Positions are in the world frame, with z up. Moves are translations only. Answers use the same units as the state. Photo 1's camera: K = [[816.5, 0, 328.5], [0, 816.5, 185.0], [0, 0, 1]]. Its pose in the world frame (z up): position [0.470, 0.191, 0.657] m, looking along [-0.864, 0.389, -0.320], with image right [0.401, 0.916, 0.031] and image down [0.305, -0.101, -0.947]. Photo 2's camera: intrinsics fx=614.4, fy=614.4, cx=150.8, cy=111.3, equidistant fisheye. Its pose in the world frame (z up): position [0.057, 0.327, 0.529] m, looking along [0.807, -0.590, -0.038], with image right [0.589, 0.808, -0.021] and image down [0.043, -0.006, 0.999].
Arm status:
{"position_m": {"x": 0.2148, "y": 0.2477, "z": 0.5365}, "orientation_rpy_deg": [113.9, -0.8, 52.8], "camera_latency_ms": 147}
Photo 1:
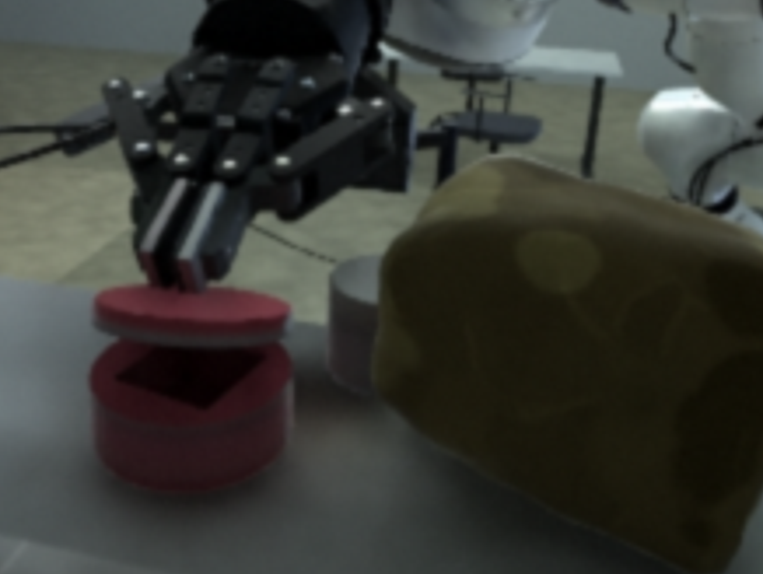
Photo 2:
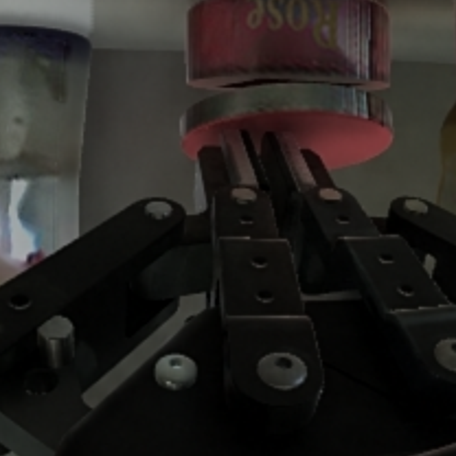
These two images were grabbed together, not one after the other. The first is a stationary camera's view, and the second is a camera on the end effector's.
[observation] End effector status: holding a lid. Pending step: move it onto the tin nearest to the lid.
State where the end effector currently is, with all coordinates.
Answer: {"x": 0.2148, "y": 0.2477, "z": 0.5365}
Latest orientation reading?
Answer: [113.9, -0.8, 52.8]
